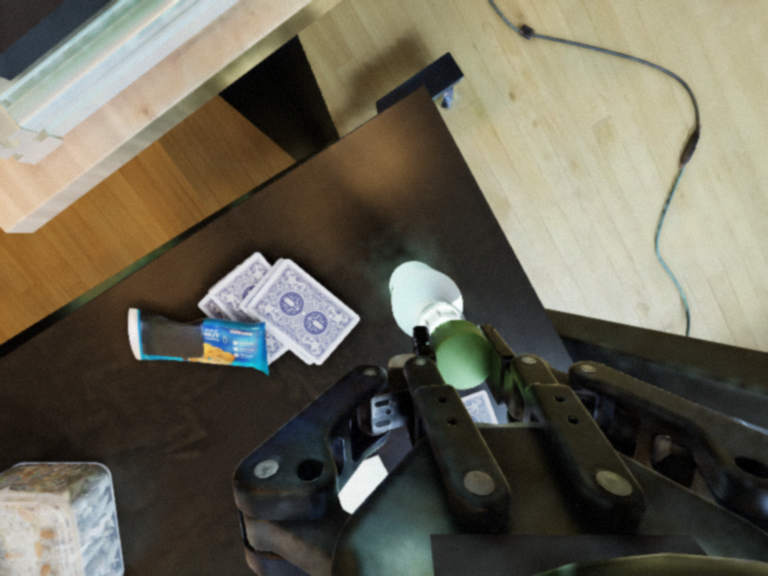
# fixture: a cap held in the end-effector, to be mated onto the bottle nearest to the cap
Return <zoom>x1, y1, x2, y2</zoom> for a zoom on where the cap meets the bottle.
<zoom>400, 290, 500, 390</zoom>
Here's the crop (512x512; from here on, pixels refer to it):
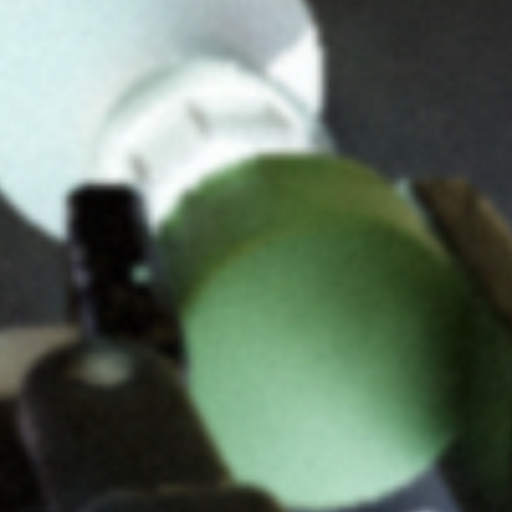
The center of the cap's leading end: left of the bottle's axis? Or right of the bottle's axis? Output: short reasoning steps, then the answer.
Leading end at x=285, y=289, bottle at x=245, y=233
Gap along the axis ≈ 5.5 mm
Pushed straight on, it lands at x=272, y=269
Its miss has a component of 28.2 px right
Scale that way ≈ 10.41 px/mm
Offset = 28.2 / 10.41 = 2.7 mm
Answer: right
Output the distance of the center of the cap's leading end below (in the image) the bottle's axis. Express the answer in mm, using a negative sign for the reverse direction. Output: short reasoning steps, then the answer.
Leading end at x=285, y=289, bottle at x=245, y=233
Gap along the axis ≈ 5.5 mm
Pushed straight on, it lands at x=272, y=269
Its miss has a component of 36.5 px down in the image
Scale that way ≈ 10.04 px/mm
Offset = 36.5 / 10.04 = 3.6 mm
Answer: 3.6
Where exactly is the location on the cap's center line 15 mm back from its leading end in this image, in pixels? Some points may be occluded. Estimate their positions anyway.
x=319, y=364
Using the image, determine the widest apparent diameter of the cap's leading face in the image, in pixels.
300 px
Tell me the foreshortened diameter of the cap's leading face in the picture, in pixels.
271 px
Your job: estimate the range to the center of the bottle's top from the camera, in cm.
16.5 cm
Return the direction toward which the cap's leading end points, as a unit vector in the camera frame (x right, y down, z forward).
[0.02, -0.25, 0.97]
